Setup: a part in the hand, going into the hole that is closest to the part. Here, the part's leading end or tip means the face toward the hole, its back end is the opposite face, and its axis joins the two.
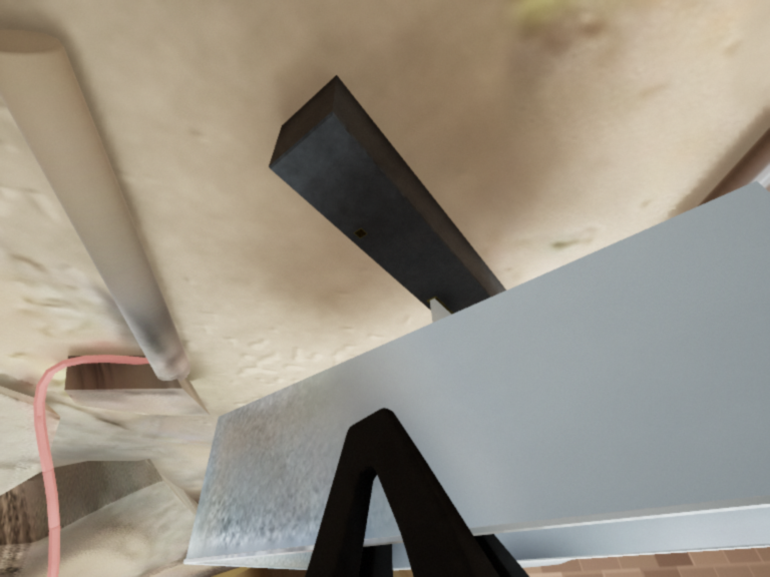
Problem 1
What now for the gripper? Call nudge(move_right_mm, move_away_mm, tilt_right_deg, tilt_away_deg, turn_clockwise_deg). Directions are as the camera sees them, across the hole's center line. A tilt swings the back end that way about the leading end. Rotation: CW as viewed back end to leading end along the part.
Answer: nudge(0.4, 4.4, 1, 0, 0)
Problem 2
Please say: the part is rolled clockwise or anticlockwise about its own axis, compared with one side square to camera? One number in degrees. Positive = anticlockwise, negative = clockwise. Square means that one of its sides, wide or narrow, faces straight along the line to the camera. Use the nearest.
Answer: 25
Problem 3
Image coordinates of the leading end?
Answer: [445, 311]
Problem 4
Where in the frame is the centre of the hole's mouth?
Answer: [446, 312]
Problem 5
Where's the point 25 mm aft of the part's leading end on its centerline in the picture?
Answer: [453, 357]
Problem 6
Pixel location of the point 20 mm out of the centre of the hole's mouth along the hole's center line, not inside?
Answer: [453, 347]
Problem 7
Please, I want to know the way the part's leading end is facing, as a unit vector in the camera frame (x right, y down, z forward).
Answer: [-0.03, -0.76, 0.65]
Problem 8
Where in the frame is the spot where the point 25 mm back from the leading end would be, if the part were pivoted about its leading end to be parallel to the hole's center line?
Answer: [454, 357]
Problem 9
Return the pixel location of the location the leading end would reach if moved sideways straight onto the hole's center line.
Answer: [447, 316]
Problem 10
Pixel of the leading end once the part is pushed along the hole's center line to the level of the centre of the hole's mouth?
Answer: [444, 307]
